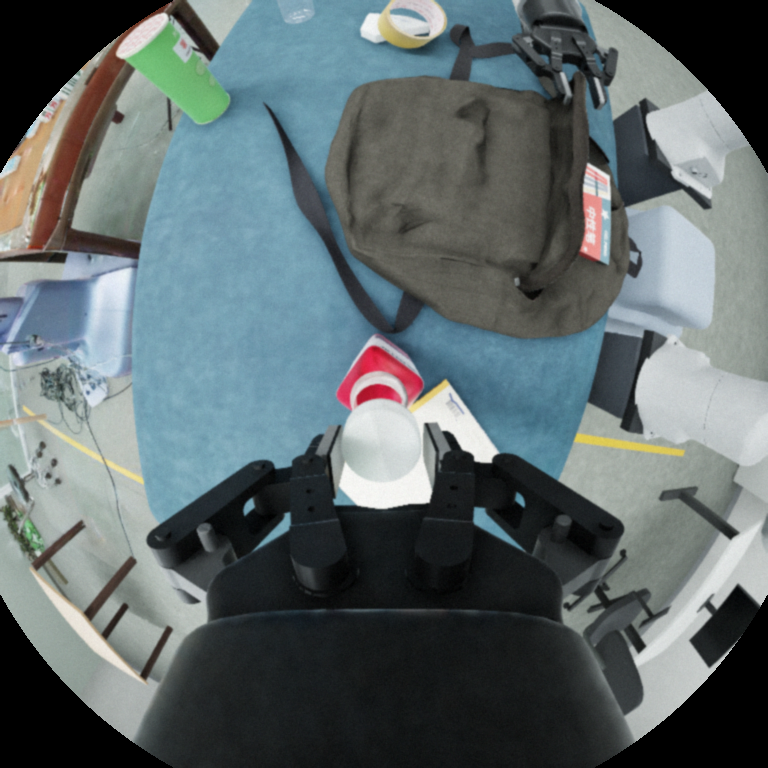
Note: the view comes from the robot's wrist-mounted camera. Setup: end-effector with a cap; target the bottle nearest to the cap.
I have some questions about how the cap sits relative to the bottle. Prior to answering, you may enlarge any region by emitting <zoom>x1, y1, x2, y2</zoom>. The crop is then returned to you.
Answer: <zoom>320, 360, 460, 500</zoom>
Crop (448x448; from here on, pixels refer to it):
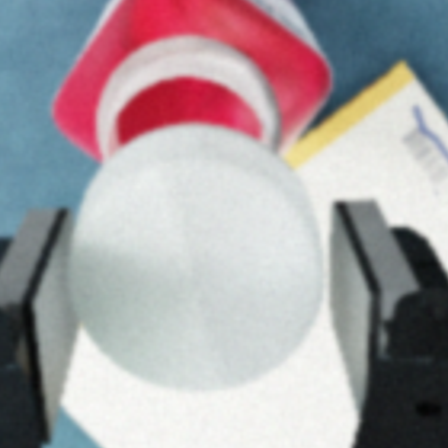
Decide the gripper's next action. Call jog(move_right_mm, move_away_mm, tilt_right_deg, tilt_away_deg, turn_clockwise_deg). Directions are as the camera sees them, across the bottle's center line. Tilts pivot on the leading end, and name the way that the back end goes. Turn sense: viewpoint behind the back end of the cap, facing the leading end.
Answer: jog(-1.9, -4.6, 1, 0, 0)
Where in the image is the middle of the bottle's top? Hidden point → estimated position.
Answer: (188, 155)
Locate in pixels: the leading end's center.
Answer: (198, 238)
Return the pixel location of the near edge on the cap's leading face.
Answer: (199, 122)
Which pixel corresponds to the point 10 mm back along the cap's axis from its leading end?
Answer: (197, 262)
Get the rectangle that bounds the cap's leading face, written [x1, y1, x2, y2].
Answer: [79, 122, 316, 343]
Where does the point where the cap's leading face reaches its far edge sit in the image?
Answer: (197, 344)
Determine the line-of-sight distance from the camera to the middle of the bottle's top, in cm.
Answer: 19.3 cm
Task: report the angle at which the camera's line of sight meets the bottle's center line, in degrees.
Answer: 18
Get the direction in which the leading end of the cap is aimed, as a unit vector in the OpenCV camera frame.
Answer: [0.00, -0.23, 0.97]
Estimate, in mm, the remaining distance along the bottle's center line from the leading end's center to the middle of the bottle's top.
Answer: 31.4 mm
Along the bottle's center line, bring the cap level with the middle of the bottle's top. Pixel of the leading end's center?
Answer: (197, 177)
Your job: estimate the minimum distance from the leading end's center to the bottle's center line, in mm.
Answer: 5.0
